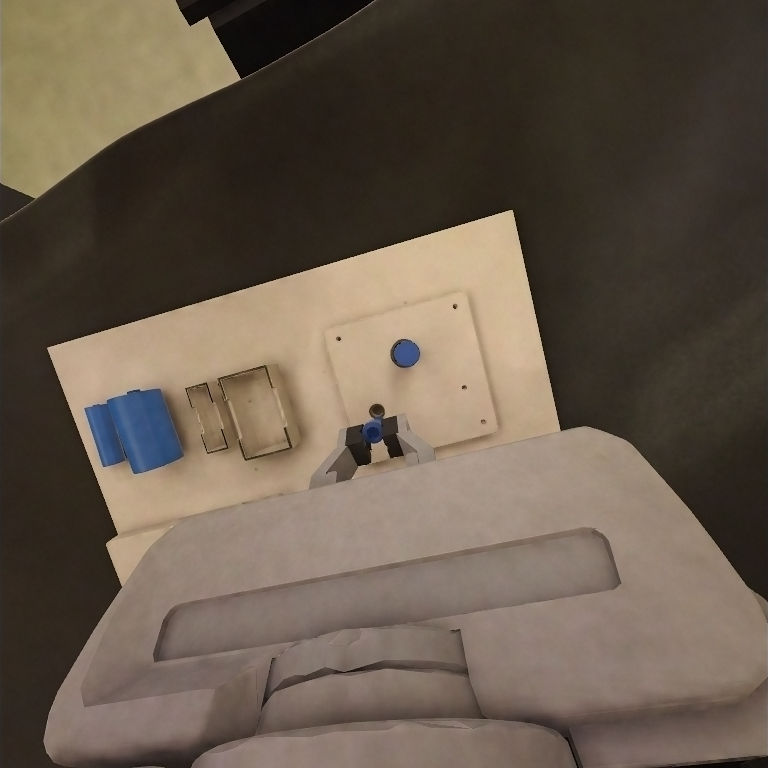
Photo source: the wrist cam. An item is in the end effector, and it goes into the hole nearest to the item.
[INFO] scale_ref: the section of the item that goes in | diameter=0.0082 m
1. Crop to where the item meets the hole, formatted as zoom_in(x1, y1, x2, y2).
zoom_in(320, 370, 420, 470)
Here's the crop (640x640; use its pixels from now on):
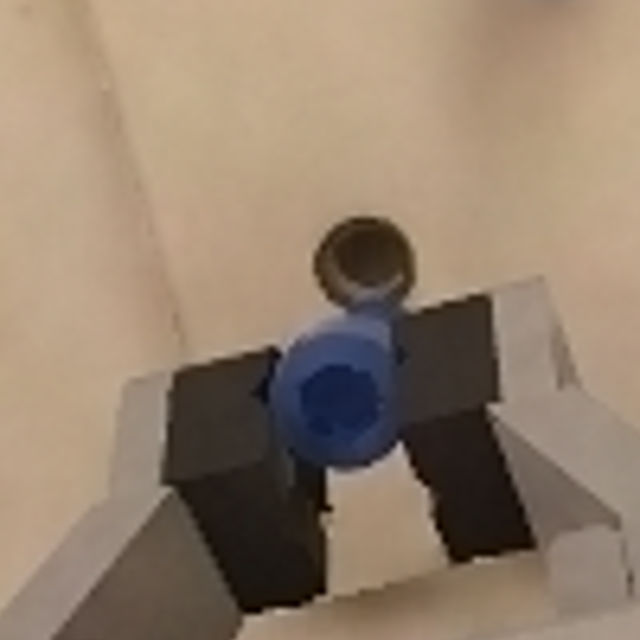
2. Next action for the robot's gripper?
Swing the item's tail end 4.3 degrees to the right, pivoting on its leading end. Shift the item 3.2 mm to the left and 0.8 mm toward the top of the picture. Then guide it straight in.
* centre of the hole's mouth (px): (365, 266)
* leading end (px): (378, 334)
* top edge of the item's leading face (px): (378, 294)
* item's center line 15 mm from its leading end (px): (358, 367)
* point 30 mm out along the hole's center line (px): (348, 323)
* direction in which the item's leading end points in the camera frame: [0.11, -0.08, 0.99]
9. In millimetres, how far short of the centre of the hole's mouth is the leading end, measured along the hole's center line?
Hard to tell when looking along the axis: probably 11 to 35 mm. A side view would settle it.
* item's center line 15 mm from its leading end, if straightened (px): (370, 371)
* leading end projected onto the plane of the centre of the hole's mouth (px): (392, 272)
